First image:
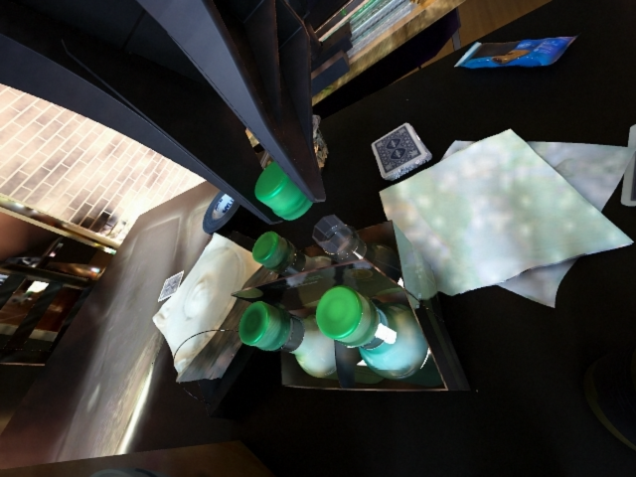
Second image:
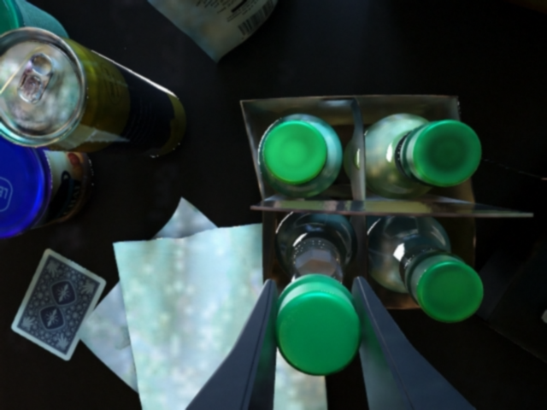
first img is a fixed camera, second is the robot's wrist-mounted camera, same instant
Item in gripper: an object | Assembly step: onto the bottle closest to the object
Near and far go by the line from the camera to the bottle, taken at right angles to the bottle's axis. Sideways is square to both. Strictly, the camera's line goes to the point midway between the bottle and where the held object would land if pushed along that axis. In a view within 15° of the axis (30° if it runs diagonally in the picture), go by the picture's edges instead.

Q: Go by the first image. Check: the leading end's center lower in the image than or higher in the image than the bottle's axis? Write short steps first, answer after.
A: Leading end at [298, 199], bottle at [325, 228]
Gap along the axis ≈ 28.5 mm
Pushed straight on, it lands at [327, 226]
Its miss has a component of 2.6 px up in the image
Scale that way ≈ 1.63 px/mm
Offset = 2.6 / 1.63 = 1.6 mm
So: Higher
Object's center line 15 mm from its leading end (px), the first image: [278, 182]
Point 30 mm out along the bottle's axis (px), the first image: [295, 200]
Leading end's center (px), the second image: [315, 311]
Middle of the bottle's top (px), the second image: [316, 281]
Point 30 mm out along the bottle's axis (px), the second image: [318, 308]
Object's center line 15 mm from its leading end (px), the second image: [317, 329]
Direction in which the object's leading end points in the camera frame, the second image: [0.08, -0.07, 0.99]
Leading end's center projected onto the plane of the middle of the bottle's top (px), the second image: [315, 284]
